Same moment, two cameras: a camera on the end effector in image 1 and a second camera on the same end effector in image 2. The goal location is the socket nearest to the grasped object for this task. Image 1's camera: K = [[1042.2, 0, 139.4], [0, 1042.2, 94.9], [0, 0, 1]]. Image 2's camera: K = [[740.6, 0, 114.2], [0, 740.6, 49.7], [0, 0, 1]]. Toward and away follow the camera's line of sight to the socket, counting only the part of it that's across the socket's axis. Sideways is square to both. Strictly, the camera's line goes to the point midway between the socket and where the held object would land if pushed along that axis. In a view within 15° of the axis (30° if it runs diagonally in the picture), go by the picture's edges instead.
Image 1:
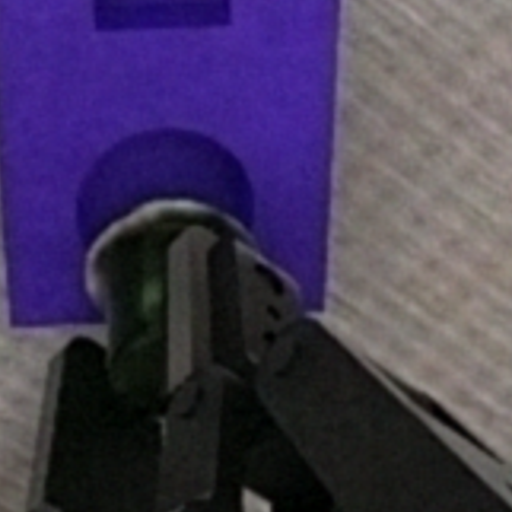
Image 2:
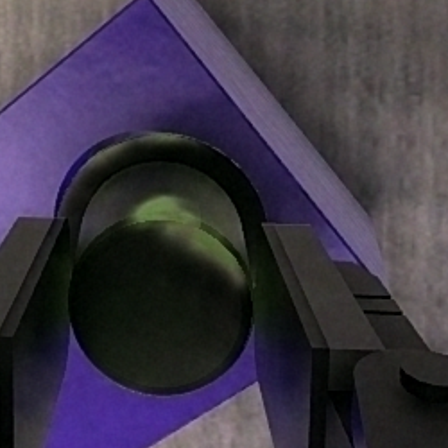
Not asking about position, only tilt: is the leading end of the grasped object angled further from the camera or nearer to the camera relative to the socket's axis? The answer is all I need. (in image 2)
Further
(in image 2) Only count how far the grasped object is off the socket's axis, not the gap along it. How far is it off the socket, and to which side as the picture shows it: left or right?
2 mm to the right
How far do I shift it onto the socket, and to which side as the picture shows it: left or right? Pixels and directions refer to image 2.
2 mm to the left
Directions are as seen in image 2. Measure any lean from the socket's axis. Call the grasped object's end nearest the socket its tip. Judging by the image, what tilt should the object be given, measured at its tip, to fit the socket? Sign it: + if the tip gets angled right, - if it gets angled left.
8°
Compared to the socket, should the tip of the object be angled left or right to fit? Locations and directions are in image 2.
Right.
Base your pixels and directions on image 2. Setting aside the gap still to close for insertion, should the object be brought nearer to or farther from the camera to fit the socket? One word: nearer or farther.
farther
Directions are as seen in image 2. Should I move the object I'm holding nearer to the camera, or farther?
I should move it farther.
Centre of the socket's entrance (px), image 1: (165, 211)
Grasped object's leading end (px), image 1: (173, 269)
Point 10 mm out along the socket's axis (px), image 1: (169, 234)
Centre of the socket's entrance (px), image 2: (150, 229)
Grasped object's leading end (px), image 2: (161, 236)
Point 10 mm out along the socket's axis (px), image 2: (138, 251)
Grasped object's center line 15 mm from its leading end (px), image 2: (161, 270)
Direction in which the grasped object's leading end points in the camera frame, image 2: [0.06, -0.07, 1.00]
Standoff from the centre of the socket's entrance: 13 mm
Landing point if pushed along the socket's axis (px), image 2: (174, 209)
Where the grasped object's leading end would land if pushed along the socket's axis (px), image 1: (167, 237)
